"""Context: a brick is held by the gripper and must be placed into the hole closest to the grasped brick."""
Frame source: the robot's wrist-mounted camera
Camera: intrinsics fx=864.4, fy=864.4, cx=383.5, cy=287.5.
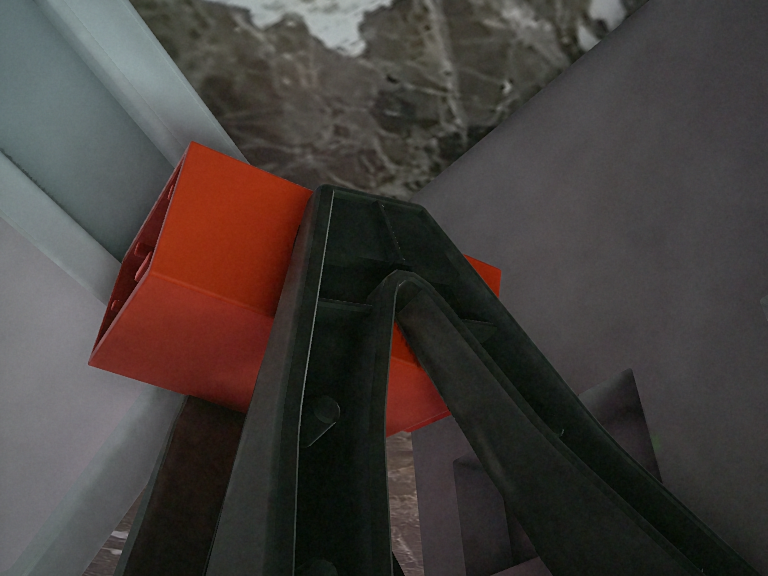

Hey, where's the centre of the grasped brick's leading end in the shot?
[456, 378]
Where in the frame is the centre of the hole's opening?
[546, 480]
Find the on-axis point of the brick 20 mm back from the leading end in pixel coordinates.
[318, 328]
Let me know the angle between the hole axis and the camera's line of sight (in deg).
43
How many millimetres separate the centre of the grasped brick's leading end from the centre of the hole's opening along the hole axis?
22 mm
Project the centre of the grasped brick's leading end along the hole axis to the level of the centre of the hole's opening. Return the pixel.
[564, 418]
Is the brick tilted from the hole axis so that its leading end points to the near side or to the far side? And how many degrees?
13° to the near side
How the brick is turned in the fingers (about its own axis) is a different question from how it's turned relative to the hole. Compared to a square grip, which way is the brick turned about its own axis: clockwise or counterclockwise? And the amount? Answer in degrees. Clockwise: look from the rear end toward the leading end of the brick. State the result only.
14° clockwise
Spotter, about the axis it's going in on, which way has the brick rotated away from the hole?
Clockwise
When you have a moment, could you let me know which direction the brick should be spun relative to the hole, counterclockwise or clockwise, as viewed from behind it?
Counterclockwise
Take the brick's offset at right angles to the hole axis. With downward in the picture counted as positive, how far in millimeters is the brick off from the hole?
-9 mm
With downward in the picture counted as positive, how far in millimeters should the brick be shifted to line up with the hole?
+9 mm
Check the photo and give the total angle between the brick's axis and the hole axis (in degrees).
13
